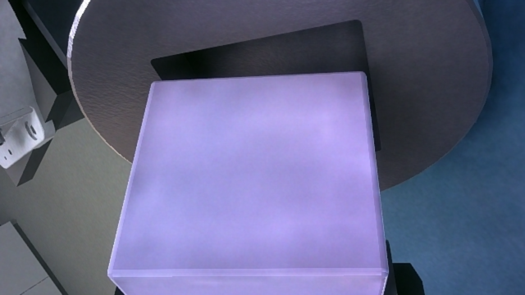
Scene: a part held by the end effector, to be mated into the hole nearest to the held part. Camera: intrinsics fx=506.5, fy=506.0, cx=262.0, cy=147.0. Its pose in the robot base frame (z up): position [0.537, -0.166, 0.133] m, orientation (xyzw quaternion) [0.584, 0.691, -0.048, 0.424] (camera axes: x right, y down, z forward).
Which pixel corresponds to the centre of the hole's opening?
(276, 109)
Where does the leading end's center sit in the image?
(265, 138)
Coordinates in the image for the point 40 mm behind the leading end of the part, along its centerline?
(259, 275)
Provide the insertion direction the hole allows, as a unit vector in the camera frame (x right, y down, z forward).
[0.04, -0.80, 0.59]
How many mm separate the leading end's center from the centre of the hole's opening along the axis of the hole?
7.3 mm
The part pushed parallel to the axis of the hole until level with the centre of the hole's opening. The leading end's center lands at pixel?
(266, 117)
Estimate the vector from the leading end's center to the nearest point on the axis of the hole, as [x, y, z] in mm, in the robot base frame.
[-3.5, 3.1, -0.6]
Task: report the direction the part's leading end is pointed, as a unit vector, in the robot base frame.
[-0.36, -0.56, -0.75]
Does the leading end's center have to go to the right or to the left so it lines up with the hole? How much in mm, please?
right, 2.5 mm
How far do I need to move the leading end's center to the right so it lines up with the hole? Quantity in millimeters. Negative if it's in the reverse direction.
2.5
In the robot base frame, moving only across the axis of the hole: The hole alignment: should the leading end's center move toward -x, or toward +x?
-x
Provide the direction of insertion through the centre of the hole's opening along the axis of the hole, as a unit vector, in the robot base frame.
[-0.37, -0.55, -0.75]
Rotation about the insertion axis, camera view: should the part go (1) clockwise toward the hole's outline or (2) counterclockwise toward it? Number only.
2
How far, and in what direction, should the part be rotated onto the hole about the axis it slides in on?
10 degrees counterclockwise
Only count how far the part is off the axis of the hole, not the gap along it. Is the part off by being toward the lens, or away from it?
Away from the lens, 3.9 mm.
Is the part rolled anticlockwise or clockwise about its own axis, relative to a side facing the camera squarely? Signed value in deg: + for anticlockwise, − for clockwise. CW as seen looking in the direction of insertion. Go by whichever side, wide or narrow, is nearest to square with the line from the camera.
7
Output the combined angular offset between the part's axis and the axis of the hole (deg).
0°
